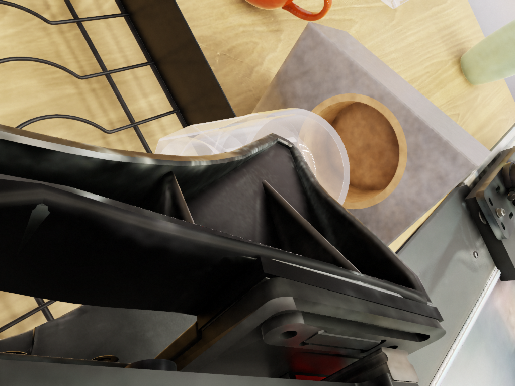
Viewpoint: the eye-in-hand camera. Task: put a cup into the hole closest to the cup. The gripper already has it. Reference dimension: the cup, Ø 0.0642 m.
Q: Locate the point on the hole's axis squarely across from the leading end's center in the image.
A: (295, 170)

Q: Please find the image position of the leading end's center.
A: (291, 171)

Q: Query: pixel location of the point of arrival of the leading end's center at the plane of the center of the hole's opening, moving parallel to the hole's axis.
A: (343, 154)

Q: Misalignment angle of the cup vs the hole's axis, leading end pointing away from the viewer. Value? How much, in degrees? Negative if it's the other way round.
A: 1

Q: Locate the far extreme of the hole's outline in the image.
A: (305, 167)

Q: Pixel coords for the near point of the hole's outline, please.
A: (396, 136)

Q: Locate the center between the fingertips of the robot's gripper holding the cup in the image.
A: (220, 183)

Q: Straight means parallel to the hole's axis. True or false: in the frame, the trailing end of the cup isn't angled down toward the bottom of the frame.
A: True

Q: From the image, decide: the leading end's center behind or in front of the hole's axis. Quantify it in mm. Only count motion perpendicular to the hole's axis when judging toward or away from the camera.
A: Behind, 3 mm

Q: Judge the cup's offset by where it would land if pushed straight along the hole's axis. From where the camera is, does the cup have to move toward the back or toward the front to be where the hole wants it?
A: front

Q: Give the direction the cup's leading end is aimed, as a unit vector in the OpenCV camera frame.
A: [0.58, -0.13, 0.80]

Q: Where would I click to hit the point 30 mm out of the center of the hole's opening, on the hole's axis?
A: (326, 159)

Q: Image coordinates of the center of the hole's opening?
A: (347, 153)

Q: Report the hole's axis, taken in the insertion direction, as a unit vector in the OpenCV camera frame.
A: [0.58, -0.21, 0.79]

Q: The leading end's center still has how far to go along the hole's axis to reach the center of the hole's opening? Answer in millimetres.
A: 66 mm
